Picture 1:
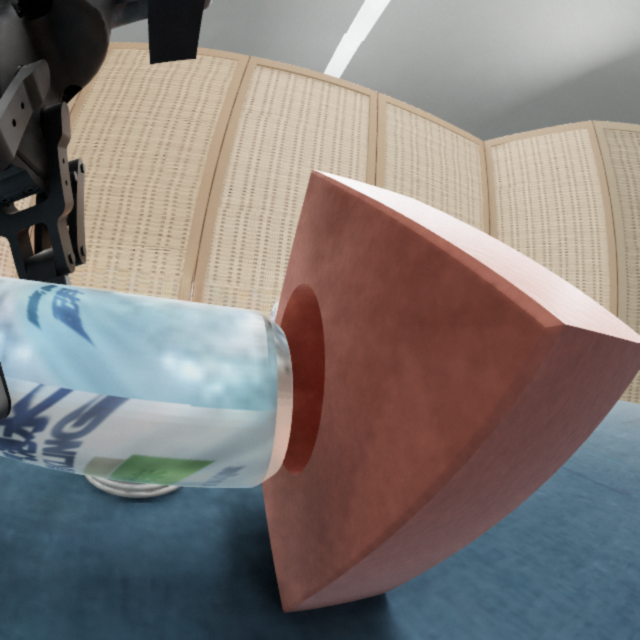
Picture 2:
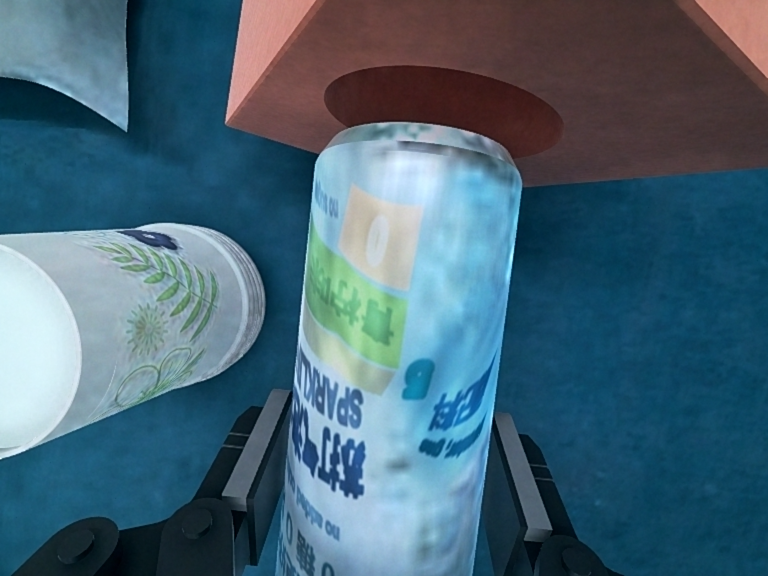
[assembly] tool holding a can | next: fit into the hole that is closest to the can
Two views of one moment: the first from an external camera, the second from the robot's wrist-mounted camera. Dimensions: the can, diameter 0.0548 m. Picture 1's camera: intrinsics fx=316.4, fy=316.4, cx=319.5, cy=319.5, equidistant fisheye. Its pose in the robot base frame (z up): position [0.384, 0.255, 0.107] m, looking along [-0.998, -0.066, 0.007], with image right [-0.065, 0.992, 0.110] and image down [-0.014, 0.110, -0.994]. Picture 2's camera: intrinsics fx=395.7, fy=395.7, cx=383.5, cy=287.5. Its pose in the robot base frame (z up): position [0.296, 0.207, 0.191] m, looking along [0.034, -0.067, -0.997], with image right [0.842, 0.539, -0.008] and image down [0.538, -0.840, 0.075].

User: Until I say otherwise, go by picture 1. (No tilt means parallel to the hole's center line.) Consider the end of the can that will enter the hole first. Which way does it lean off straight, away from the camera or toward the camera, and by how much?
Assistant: Away from the camera, 4°
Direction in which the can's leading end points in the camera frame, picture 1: [0.92, 0.12, 0.38]
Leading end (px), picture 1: (269, 399)
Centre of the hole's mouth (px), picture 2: (439, 125)
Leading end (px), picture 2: (419, 154)
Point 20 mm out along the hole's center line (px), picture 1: (225, 373)
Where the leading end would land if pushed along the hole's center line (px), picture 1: (286, 400)
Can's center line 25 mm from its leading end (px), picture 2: (409, 246)
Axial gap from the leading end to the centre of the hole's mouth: 5.7 mm
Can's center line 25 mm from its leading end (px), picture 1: (189, 394)

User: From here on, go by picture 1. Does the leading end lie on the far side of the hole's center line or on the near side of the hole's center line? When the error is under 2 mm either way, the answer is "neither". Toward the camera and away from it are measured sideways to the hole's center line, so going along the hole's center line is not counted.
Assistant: Far side

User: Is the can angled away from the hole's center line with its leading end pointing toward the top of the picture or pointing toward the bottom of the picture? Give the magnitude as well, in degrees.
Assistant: 0°

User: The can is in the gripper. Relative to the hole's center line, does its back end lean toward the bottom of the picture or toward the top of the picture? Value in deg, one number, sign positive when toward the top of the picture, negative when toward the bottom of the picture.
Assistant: 0
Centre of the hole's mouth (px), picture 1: (291, 378)
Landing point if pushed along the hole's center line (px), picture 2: (423, 133)

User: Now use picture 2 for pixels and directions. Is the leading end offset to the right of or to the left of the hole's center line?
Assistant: Left

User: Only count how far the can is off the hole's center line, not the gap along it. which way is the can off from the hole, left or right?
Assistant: left
